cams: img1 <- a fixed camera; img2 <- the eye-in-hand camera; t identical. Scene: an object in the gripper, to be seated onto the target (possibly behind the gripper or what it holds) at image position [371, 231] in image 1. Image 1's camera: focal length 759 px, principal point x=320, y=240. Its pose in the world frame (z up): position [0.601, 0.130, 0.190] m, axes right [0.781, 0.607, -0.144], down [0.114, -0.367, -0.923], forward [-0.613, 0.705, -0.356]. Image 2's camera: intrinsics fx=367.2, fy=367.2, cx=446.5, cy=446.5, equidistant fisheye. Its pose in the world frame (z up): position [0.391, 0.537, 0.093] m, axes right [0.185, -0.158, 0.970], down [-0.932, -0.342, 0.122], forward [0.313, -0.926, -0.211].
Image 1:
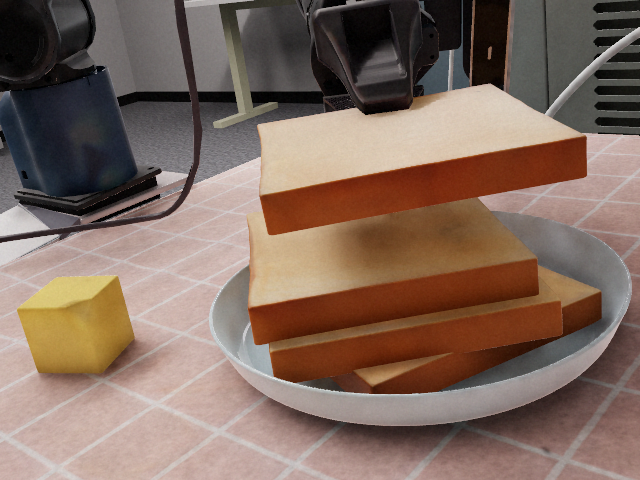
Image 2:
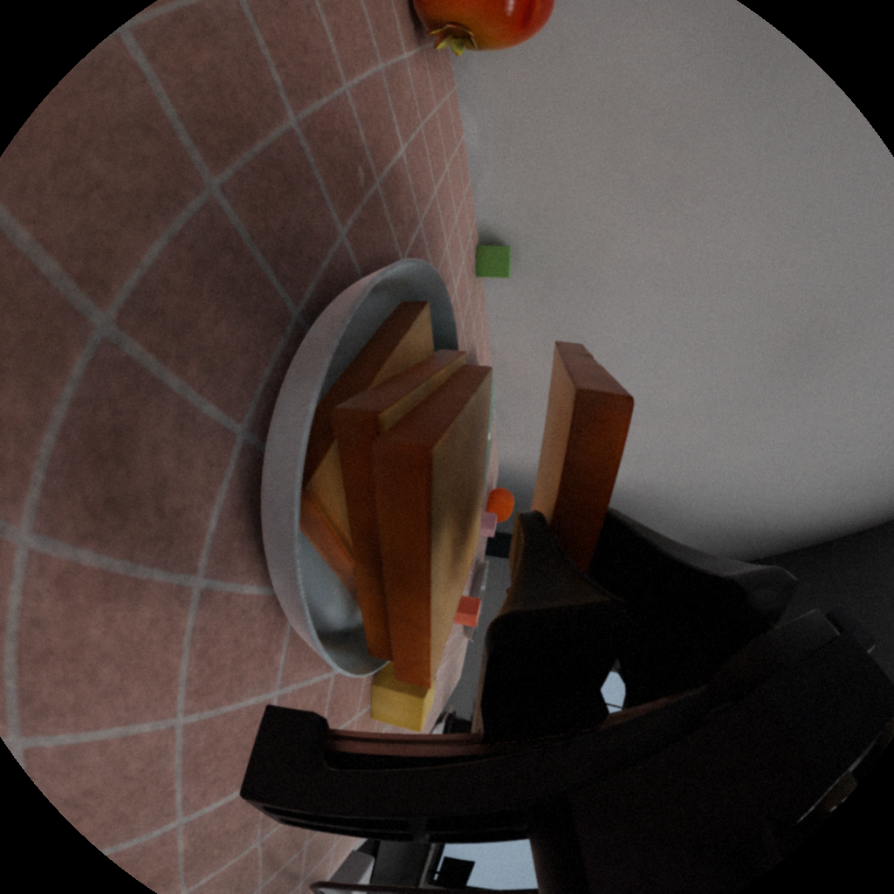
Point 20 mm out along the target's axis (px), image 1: x=366, y=188
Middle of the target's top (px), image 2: x=466, y=514

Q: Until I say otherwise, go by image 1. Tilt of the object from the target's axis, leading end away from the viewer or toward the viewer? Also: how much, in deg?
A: Away, 0.5 deg
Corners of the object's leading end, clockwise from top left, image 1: x=263, y=155, x=493, y=114, x=590, y=178, x=268, y=237
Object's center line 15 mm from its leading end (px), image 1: x=395, y=129
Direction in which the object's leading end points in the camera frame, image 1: [0.16, 0.92, 0.36]
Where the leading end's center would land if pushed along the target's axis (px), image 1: x=407, y=234
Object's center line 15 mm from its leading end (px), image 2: x=575, y=489
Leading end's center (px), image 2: x=542, y=484

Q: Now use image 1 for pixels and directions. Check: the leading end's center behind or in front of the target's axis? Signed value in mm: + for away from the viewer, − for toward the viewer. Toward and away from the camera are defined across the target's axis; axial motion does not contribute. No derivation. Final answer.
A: -8.4

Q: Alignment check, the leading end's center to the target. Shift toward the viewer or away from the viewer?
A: Away
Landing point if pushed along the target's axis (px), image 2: x=473, y=475
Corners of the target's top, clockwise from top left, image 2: x=493, y=363, x=479, y=536, x=431, y=690, x=431, y=451
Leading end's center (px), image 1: x=400, y=165

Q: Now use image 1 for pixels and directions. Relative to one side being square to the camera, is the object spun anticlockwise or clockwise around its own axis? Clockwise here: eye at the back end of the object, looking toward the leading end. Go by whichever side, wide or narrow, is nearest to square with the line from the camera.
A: Anticlockwise
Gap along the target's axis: 30.7 mm
